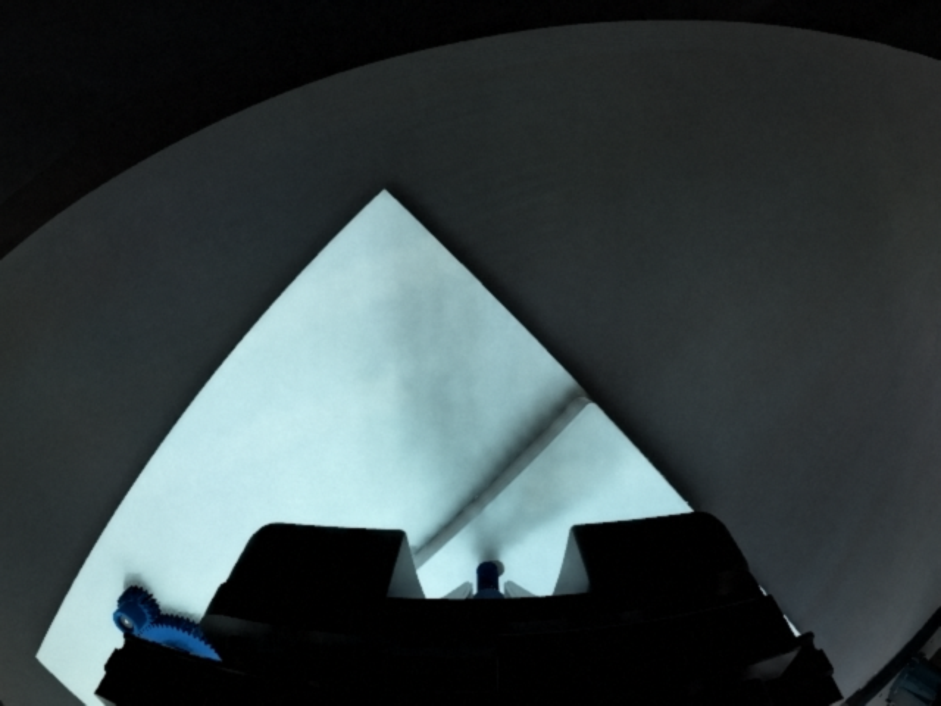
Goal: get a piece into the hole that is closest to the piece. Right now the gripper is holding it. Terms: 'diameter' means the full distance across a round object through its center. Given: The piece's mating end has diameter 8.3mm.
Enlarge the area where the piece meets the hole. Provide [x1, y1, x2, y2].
[400, 490, 550, 640]
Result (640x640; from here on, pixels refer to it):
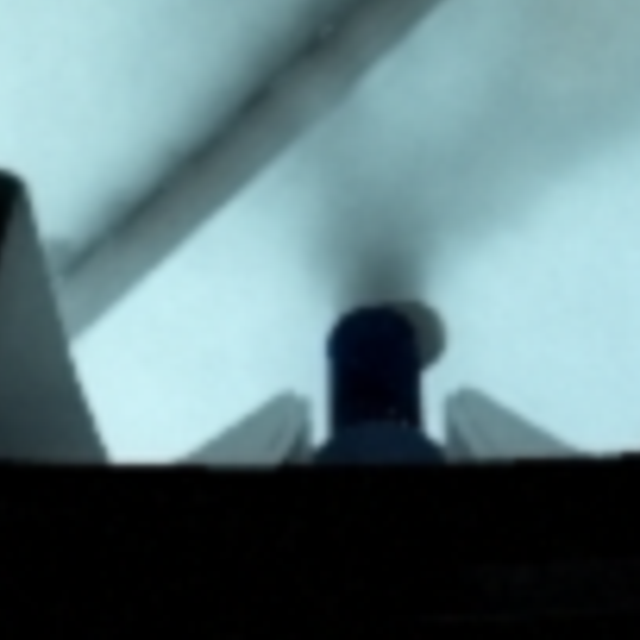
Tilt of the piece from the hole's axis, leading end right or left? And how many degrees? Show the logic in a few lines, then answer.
Leading end at (372, 338)
10 mm back along its center line: (374, 403)
If it were straight, that would be at (388, 396)
The difference has a component of 15.7 px left
At about 11.46 px/mm, that's 15.7 / 11.46 = 1.4 mm
Its rear end leans asin(1.4 / 10) = 8° that way, so its leading end points right
Final answer: right, 8 deg
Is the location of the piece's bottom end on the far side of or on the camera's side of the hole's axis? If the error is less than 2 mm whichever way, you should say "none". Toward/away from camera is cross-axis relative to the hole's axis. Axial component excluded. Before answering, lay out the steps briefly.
Leading end at (372, 338), hole at (400, 340)
Gap along the axis ≈ 3.5 mm
Pushed straight in, it lands at (366, 319)
Its miss has a component of 28.8 px towards the camera
Scale that way ≈ 8.66 px/mm
Offset = 28.8 / 8.66 = 3.3 mm
Final answer: camera's side
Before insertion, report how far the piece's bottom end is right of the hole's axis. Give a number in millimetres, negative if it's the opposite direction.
-2.5
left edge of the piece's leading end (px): (327, 347)
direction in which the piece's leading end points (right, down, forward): [0.01, -0.16, 0.99]
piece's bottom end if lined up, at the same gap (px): (406, 359)
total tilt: 8 deg
